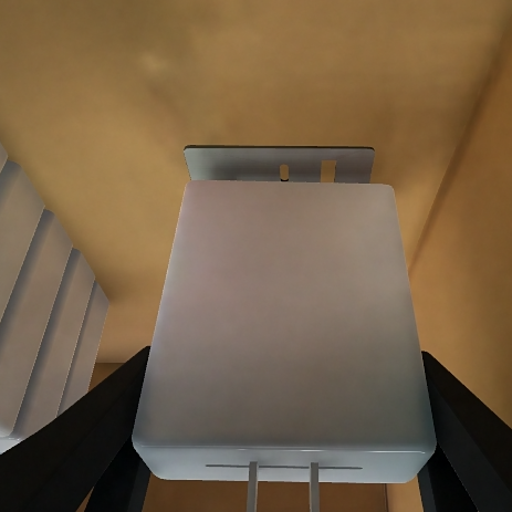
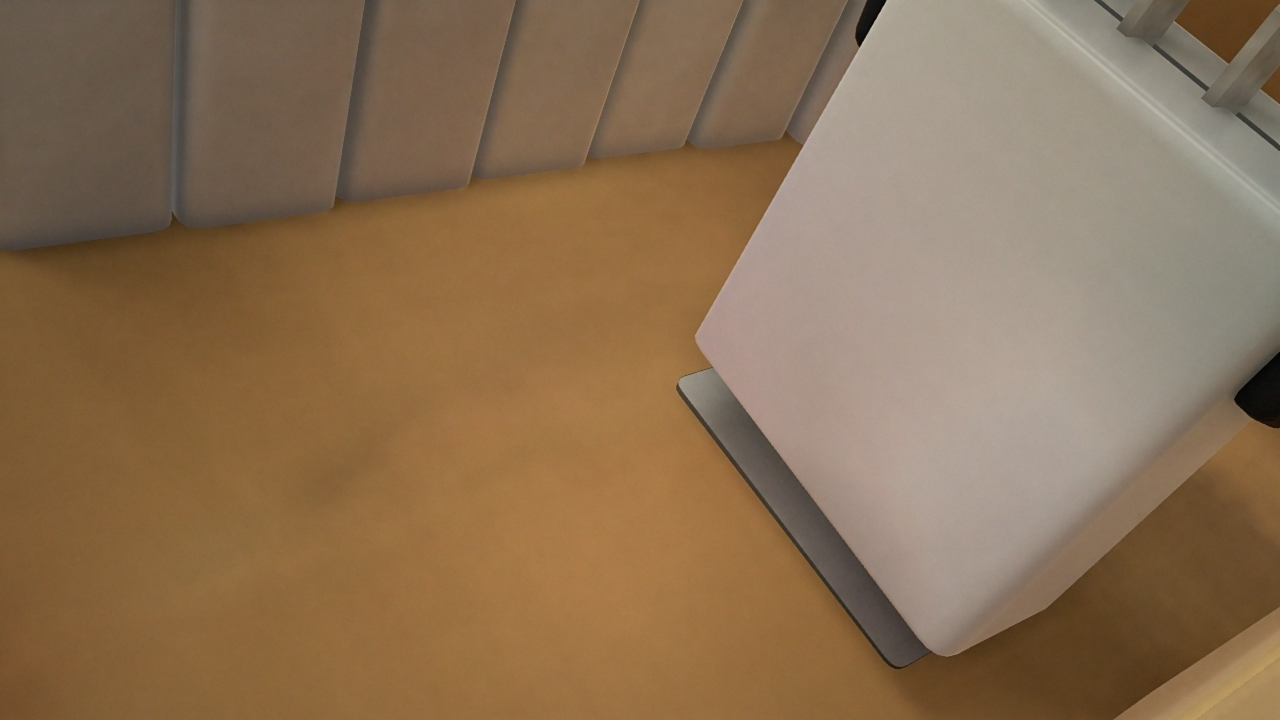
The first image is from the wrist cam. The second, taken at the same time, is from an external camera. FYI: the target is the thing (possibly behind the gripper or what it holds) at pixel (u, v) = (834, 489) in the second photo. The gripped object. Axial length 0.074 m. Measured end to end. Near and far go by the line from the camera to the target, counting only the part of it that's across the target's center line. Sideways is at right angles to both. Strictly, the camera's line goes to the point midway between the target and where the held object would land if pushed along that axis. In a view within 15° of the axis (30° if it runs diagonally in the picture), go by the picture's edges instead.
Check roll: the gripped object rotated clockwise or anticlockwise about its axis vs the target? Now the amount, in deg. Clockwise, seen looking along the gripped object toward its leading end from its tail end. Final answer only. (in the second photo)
1 deg clockwise
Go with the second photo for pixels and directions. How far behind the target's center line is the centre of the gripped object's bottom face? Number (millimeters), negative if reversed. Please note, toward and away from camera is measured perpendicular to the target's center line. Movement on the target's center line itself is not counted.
-3.6
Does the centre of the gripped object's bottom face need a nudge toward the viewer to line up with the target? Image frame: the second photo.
No
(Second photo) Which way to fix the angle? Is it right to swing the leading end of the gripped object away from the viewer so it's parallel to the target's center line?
Yes
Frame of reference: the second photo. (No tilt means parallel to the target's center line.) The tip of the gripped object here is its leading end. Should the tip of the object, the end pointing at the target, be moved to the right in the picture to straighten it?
Yes
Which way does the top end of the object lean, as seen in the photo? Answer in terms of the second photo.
Right
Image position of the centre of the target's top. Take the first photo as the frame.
[279, 175]
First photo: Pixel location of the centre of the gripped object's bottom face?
[289, 213]
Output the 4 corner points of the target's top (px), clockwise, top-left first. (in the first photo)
[181, 147], [376, 148], [366, 200], [195, 199]
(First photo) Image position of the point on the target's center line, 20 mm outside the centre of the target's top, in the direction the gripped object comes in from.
[277, 236]
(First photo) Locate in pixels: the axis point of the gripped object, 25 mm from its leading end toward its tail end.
[287, 294]
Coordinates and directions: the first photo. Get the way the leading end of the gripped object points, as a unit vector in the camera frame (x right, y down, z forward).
[0.01, -0.74, 0.67]
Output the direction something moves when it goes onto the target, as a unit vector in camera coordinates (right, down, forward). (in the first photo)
[0.01, -0.80, 0.60]
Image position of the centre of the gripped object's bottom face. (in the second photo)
[867, 463]
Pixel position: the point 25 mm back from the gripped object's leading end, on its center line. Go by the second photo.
[971, 331]
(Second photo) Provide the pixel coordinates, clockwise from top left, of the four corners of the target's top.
[671, 378], [786, 342], [1008, 607], [894, 673]
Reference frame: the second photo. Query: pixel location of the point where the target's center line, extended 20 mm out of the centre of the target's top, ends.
[898, 398]
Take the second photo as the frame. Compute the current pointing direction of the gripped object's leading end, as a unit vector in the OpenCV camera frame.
[-0.37, 0.68, 0.64]
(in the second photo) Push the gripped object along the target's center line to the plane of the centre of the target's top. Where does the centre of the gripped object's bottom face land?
[832, 510]
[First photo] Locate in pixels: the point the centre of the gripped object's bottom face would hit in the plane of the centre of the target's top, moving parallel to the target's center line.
[289, 182]
